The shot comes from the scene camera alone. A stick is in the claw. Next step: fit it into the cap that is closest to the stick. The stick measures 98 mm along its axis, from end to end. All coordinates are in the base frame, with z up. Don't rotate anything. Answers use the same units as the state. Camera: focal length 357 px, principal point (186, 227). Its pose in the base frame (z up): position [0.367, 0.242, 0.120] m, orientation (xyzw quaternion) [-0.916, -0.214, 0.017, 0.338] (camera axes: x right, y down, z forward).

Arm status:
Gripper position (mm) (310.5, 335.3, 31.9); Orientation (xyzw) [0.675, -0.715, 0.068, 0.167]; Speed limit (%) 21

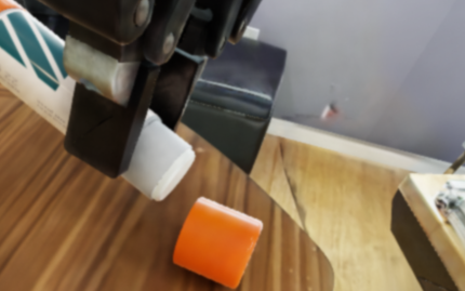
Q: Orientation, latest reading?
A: [0.675, -0.715, 0.068, 0.167]
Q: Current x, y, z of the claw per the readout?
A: (310.5, 335.3, 31.9)
